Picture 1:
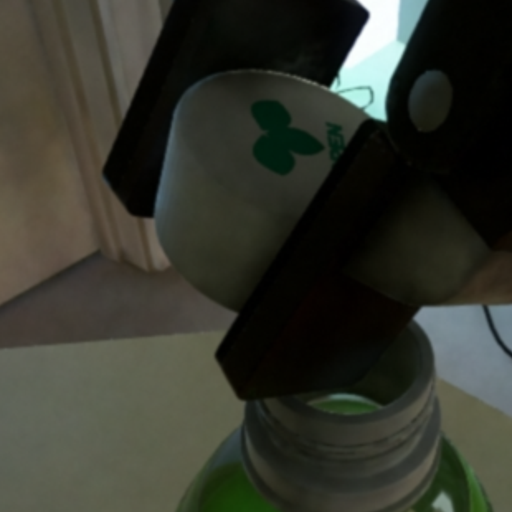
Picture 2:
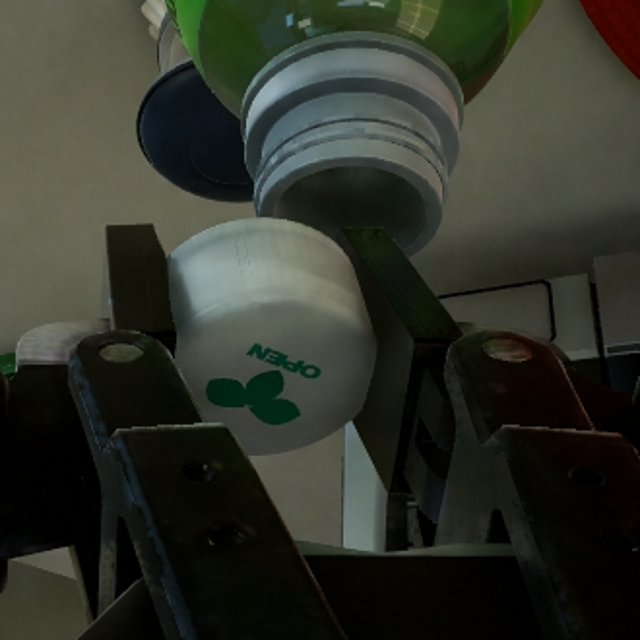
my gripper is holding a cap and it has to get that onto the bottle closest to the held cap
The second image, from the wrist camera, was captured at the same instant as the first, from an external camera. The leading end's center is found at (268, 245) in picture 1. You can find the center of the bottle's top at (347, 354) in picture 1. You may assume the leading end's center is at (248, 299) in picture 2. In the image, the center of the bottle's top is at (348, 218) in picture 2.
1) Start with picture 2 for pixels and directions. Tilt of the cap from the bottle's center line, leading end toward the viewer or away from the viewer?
away
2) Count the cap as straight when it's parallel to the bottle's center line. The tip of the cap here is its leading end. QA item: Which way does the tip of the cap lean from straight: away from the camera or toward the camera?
The tip leans 13° away from the camera.
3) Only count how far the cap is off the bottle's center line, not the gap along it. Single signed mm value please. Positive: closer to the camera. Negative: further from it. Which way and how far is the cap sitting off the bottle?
-3
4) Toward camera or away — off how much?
3 mm away from the camera.
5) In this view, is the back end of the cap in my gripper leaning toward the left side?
No
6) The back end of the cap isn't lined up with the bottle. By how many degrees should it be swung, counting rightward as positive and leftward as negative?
-11°
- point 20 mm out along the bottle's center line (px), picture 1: (350, 246)
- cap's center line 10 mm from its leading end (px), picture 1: (287, 188)
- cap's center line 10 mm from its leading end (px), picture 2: (258, 347)
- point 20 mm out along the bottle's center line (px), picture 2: (346, 332)
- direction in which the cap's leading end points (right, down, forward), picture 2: [0.01, -0.67, 0.74]
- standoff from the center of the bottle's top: 13 mm
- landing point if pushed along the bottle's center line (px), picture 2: (253, 231)
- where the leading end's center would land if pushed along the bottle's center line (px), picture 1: (272, 311)
